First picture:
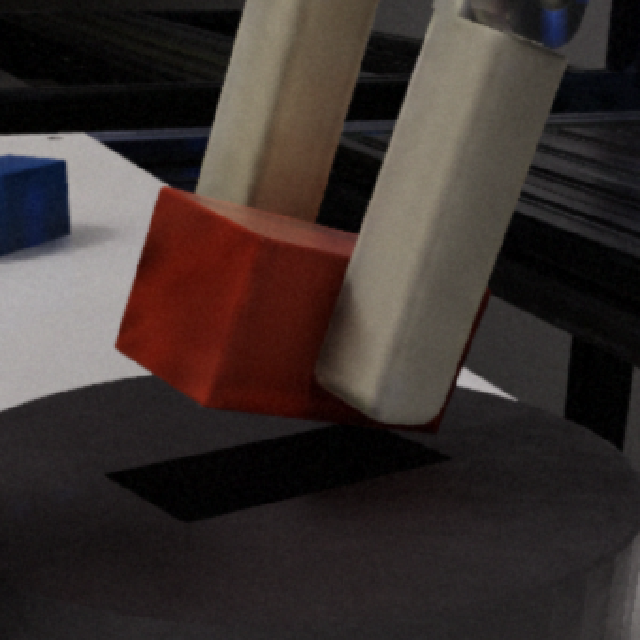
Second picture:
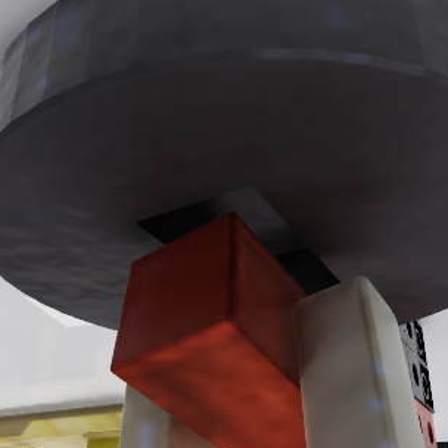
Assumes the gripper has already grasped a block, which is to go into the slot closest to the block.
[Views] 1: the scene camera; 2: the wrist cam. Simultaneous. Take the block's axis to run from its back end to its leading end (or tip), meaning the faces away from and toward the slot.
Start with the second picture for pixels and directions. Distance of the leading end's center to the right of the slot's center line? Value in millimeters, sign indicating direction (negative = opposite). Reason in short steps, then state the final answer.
Leading end at (254, 313), slot at (254, 261)
Gap along the axis ≈ 14.1 mm
Pushed straight in, it lands at (253, 261)
Its miss has a component of 1.2 px to the left
Scale that way ≈ 3.99 px/mm
Offset = 1.2 / 3.99 = 0.3 mm
Final answer: -0.3
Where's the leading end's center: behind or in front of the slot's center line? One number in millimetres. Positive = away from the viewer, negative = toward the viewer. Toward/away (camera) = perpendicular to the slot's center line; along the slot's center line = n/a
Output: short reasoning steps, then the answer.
The second picture: leading end at (254, 313), slot at (254, 261)
The first picture: leading end at (282, 393), slot at (282, 466)
Let g be the gap along the axis, d the offset away from the second picture's camera, and s the offset to the right in the second picture
s ≈ -0.3 mm
In the second picture it looks 12.6 mm out along the axis: 0.89 g + 0.45 d = 12.6
In the first picture it looks -0.1 mm across the axis (right is positive): -0.99 d + 0.15 s = -0.1
Solving: g = 14.1 mm, d = 0.1 mm
Final answer: 0.1
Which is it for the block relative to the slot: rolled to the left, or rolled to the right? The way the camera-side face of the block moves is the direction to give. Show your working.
Across its leading end, its midline runs from (207, 332) to (306, 292)
Matched to the slot, that would run from (204, 329) to (309, 296)
So it's rolled about 5° to the left
Final answer: left
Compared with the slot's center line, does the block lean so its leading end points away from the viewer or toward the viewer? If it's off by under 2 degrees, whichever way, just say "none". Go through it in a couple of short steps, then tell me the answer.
If it were straight, the block would be seen about 69° from end-on
It's seen about 50° from end-on
Its back end leans 69 - 50 = 19° toward the viewer, so its leading end points away from the viewer
Final answer: away
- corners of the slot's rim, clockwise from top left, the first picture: (102, 474), (363, 419), (455, 458), (184, 524)
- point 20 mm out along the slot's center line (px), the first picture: (283, 362)
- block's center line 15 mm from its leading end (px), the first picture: (309, 316)
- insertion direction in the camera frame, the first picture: [-0.01, 0.88, 0.47]
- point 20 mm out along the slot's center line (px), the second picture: (256, 337)
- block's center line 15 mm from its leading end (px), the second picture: (254, 365)
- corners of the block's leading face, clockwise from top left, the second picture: (128, 261), (234, 208), (362, 358), (269, 389)
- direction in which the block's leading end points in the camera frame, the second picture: [0.04, -0.73, 0.68]
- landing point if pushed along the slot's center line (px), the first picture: (281, 465)
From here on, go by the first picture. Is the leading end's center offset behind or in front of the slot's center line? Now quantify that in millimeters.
0.3 mm behind
